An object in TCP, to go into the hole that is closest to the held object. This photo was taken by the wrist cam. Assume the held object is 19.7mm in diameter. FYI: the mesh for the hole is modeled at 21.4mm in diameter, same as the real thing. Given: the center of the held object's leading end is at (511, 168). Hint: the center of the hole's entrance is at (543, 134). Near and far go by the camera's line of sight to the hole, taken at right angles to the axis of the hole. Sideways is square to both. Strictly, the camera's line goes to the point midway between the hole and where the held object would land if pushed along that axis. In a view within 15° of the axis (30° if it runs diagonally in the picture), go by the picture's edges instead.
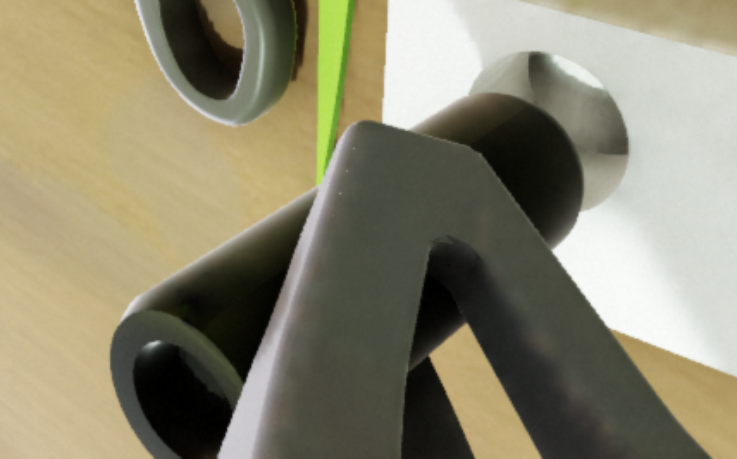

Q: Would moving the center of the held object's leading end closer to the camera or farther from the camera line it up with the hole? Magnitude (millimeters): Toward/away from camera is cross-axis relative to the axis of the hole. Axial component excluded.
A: Farther, 1.6 mm

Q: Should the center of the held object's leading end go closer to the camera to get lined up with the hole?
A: No

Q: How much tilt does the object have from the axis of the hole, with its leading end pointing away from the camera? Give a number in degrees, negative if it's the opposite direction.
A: -1.0

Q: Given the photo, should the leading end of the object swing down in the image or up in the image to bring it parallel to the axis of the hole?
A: Up

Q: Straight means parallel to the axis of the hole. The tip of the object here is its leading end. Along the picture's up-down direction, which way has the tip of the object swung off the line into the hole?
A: Downward

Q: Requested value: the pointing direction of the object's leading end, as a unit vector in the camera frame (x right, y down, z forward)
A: [0.64, -0.34, 0.69]

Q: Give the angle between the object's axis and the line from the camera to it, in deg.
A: 38.7°

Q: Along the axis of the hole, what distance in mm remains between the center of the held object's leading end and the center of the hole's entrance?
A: 11.3 mm

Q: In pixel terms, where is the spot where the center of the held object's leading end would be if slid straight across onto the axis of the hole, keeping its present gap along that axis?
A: (500, 172)

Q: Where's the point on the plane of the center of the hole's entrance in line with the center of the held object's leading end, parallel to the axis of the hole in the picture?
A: (554, 129)
